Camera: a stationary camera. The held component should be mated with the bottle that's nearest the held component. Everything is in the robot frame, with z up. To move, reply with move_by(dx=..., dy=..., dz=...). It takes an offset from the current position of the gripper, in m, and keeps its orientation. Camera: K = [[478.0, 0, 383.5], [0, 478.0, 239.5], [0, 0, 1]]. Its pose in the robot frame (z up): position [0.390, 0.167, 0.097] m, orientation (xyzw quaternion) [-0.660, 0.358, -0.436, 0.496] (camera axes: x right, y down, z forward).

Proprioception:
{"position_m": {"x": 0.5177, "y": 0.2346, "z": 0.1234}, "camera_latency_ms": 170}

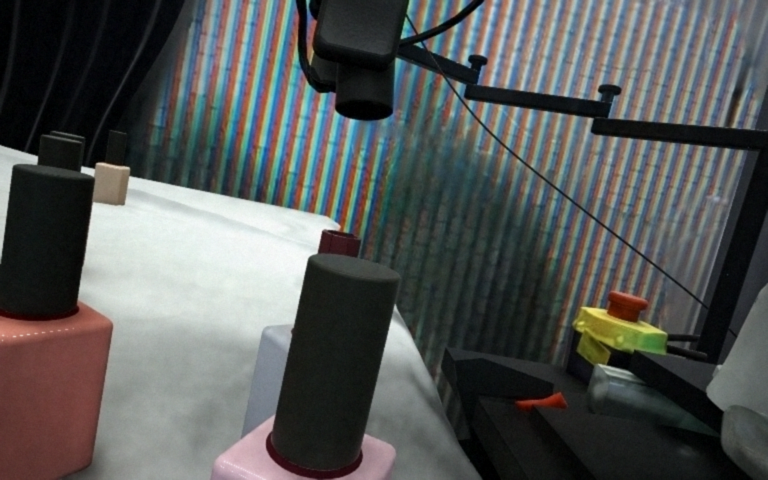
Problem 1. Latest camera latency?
170 ms
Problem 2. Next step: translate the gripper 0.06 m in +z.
move_by(dx=0.0000, dy=0.0000, dz=0.0600)
